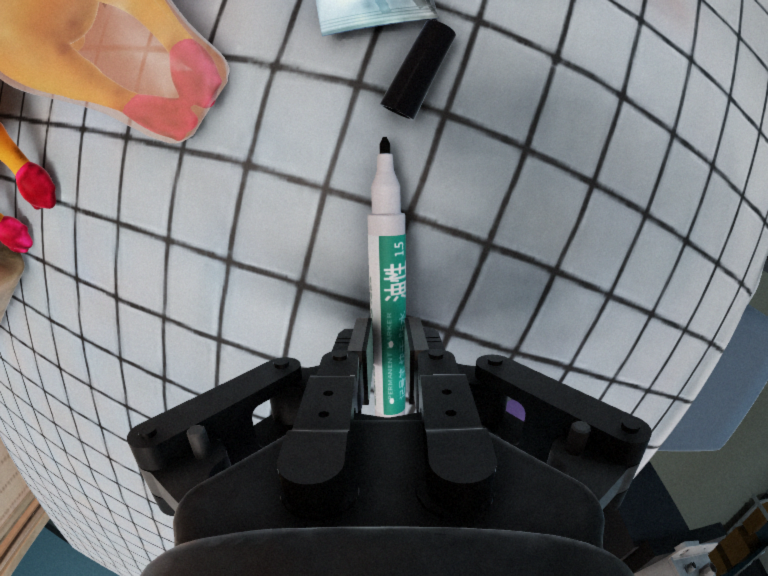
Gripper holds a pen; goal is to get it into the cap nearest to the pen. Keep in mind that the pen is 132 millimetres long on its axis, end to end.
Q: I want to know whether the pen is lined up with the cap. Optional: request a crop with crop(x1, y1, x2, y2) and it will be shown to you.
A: crop(310, 60, 440, 190)
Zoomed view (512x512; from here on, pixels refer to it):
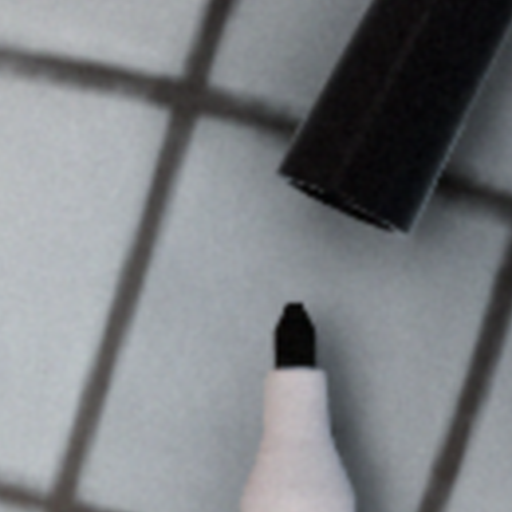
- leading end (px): (294, 302)
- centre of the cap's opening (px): (341, 206)
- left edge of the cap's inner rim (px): (287, 181)
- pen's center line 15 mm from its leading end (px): (297, 447)
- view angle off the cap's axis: 85 deg
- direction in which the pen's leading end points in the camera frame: [-0.02, -0.96, -0.27]
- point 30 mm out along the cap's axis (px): (214, 464)
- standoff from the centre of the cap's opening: 11.2 mm
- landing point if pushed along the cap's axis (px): (342, 206)
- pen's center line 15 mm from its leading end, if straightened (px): (230, 432)
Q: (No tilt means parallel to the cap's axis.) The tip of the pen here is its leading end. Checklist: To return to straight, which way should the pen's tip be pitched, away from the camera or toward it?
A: The tip should be pitched 9° toward the camera.
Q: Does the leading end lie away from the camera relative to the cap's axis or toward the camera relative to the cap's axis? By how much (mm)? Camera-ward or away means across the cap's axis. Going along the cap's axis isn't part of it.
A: Unclear from this view: probably between 16.0 mm toward and 3.0 mm away. A closer look or another angle would help.
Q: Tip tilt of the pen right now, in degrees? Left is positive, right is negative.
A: +27°
